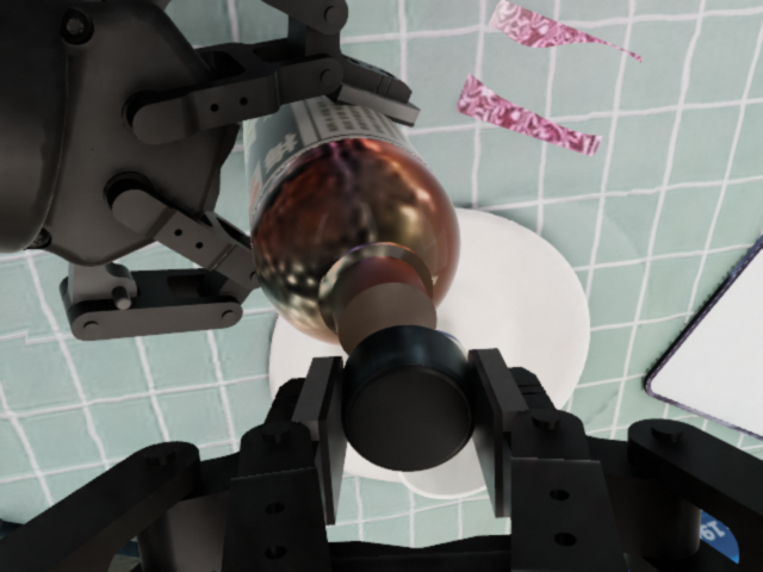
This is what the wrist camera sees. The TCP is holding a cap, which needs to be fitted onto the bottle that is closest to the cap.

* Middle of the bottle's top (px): (388, 326)
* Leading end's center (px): (406, 379)
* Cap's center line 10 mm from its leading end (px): (408, 404)
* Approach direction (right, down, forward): [-0.20, -0.49, 0.85]
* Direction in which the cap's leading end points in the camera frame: [-0.01, -0.43, 0.90]
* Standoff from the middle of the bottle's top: 10.1 mm
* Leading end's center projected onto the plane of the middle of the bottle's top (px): (396, 355)
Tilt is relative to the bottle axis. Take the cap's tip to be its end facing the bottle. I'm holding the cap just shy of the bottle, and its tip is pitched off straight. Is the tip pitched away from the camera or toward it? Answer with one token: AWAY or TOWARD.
AWAY
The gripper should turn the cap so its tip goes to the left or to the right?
So the tip goes to the left.
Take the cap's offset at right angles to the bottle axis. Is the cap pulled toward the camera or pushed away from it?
pushed
